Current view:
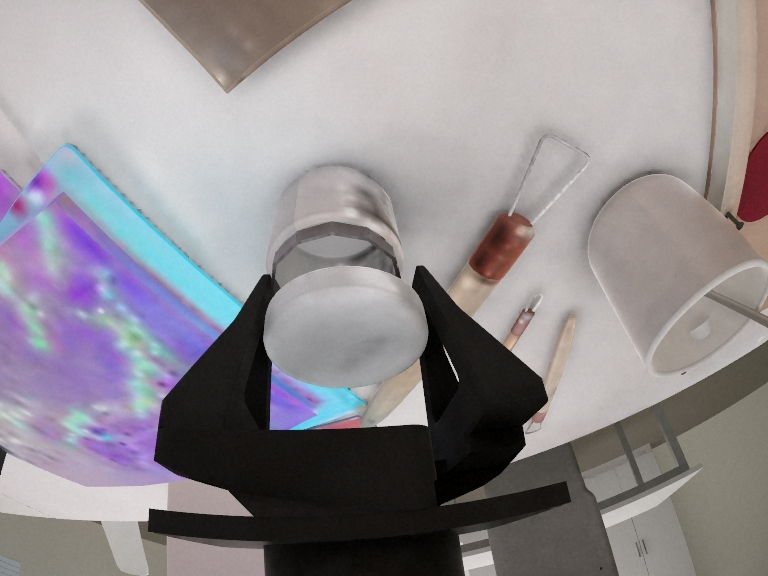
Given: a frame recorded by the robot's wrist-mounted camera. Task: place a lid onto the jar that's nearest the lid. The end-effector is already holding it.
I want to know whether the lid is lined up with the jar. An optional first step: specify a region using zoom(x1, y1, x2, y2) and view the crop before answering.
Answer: zoom(200, 180, 450, 430)
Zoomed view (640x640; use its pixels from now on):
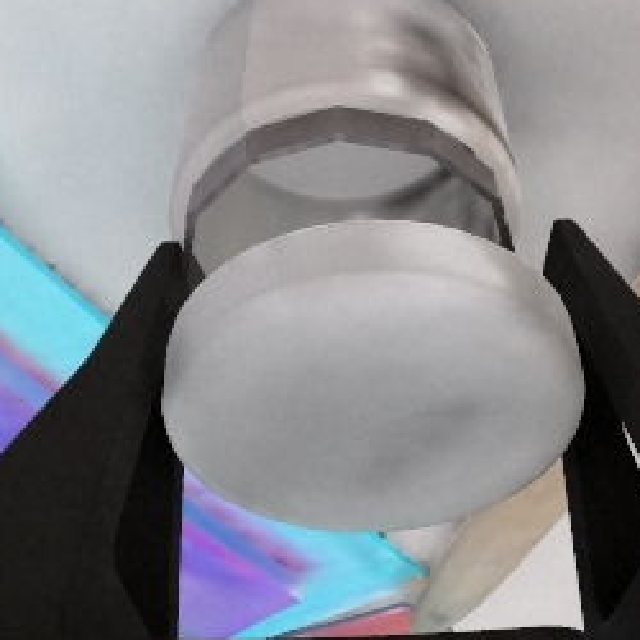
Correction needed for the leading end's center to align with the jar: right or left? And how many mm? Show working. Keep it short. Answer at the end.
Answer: Leading end at (371, 371), jar at (347, 271)
Gap along the axis ≈ 19.1 mm
Pushed straight on, it lands at (367, 281)
Its miss has a component of 19.3 px right
Scale that way ≈ 6.23 px/mm
Offset = 19.3 / 6.23 = 3.1 mm
Final answer: left, 3.1 mm
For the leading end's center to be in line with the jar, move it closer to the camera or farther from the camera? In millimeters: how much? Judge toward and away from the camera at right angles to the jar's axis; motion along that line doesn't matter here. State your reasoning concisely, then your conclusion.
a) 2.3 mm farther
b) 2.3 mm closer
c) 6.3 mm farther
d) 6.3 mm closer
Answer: Leading end at (371, 371), jar at (347, 271)
Gap along the axis ≈ 19.1 mm
Pushed straight on, it lands at (367, 281)
Its miss has a component of 10.2 px farther from the camera
Scale that way ≈ 4.47 px/mm
Offset = 10.2 / 4.47 = 2.3 mm
Final answer: b
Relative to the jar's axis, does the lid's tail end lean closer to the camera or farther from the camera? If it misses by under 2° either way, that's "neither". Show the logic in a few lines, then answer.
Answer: If it were straight, the lid would be seen about 50° from end-on
It's seen about 51° from end-on
Its tail end leans 51 - 50 = 1° farther from the camera, so its leading end points closer to the camera
Final answer: neither
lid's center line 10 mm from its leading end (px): (375, 425)
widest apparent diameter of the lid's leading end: 408 px
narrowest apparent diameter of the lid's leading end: 263 px
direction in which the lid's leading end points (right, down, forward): [-0.11, -0.71, 0.69]
